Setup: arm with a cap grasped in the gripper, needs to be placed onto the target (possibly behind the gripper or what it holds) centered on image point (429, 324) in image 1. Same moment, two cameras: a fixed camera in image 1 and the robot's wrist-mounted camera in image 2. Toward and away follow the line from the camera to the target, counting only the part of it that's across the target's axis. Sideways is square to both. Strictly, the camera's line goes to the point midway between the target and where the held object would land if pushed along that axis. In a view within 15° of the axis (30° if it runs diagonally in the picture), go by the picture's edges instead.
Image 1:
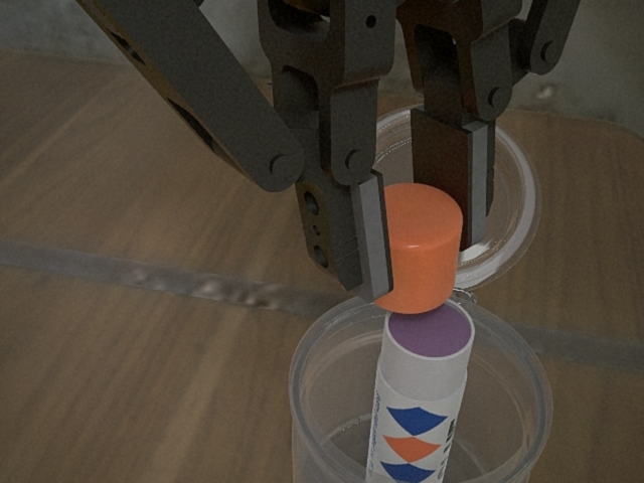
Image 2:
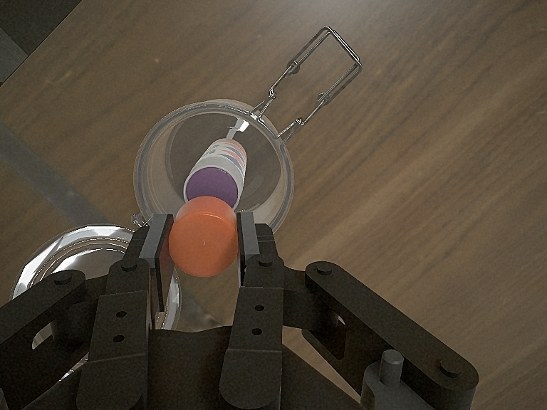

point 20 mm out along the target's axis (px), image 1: [438, 272]
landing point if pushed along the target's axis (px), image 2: [208, 222]
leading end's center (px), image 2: [206, 226]
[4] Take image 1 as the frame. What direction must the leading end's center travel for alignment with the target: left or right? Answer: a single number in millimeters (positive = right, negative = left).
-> 8
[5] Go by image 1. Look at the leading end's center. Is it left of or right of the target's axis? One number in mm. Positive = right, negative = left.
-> -8
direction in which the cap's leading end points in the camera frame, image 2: [-0.10, -0.24, 0.96]
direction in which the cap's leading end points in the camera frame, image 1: [0.03, 0.73, 0.68]
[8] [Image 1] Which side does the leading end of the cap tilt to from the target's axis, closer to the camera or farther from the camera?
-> farther
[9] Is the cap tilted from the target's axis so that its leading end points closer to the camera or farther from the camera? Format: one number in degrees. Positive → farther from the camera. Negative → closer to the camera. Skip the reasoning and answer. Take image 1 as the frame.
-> 3.3
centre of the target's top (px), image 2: [211, 193]
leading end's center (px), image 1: [406, 278]
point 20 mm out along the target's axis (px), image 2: [206, 204]
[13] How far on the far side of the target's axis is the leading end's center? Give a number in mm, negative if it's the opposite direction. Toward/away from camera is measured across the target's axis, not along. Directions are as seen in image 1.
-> 11
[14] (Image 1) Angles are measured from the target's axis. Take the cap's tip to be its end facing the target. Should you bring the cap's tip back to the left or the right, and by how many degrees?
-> The left, 2.0°
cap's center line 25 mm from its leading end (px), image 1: [411, 211]
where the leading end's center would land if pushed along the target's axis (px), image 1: [404, 293]
